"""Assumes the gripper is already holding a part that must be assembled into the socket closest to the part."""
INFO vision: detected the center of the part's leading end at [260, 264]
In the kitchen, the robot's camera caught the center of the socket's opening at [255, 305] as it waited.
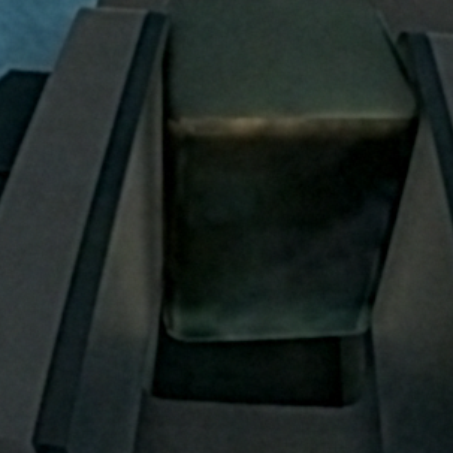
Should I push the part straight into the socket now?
Not yet. Tilt the part's back end 11 degrees to the near side, pivoting on its leading end. Twist it 7 degrees clockwise, as seen from its back end. Then push it straight in.
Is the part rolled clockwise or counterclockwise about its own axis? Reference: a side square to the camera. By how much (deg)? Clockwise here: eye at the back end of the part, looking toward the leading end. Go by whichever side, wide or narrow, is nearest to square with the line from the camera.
11 degrees counterclockwise
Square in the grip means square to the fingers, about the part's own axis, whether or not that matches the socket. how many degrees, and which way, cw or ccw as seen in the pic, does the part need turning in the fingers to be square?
8° cw
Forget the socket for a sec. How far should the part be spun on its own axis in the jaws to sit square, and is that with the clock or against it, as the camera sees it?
8 degrees with the clock
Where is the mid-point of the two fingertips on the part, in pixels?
[275, 170]
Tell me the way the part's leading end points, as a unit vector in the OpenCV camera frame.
[-0.08, 0.80, 0.59]
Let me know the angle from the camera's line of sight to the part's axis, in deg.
43
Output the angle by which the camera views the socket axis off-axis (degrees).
29
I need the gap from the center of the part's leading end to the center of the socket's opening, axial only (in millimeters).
8
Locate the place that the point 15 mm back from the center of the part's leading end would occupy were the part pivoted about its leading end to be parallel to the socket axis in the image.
[274, 159]
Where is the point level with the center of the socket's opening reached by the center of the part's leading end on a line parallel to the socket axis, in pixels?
[255, 304]
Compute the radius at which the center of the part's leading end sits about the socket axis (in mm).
0
